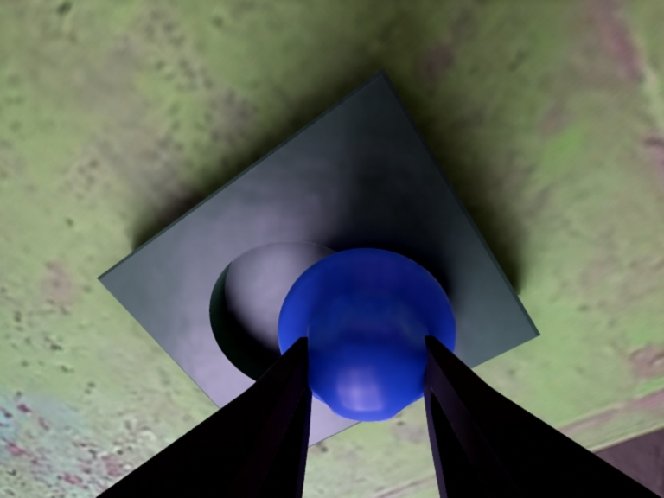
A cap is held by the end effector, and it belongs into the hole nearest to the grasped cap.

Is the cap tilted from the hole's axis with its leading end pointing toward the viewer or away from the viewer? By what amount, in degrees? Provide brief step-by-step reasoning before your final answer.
If it were straight, the cap would be seen about 32° from end-on
It's seen about 27° from end-on
Its tail end leans 32 - 27 = 5° toward the viewer, so its leading end points away from the viewer
=> 5 degrees away
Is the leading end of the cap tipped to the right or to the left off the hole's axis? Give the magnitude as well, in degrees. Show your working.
Leading end at (365,332)
20 mm back along its center line: (366,366)
If it were straight, that would be at (367,372)
The difference has a component of 2.1 px to the left
At about 3.67 px/mm, that's 2.1 / 3.67 = 0.6 mm
Its tail end leans asin(0.6 / 20) = 2° that way, so its leading end points to the right
=> 2 degrees right
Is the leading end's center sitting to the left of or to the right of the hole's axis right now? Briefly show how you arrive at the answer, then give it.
Leading end at (365,332), hole at (294,321)
Gap along the axis ≈ 8.4 mm
Pushed straight in, it lands at (365,318)
Its miss has a component of 69.4 px to the right
Scale that way ≈ 2.91 px/mm
Offset = 69.4 / 2.91 = 23.8 mm
=> Right
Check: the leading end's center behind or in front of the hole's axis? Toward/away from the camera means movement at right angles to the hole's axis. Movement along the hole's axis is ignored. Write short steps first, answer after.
Leading end at (365,332), hole at (294,321)
Gap along the axis ≈ 8.4 mm
Pushed straight in, it lands at (365,318)
Its miss has a component of 11.7 px toward the viewer
Scale that way ≈ 2.54 px/mm
Offset = 11.7 / 2.54 = 4.6 mm
=> In front
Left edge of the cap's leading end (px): (279,320)
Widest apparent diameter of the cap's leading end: 175 px
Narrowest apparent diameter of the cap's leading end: 159 px
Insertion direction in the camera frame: [0.06, -0.35, 0.94]
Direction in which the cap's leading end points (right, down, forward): [0.08, -0.25, 0.96]
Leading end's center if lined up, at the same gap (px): (291,335)
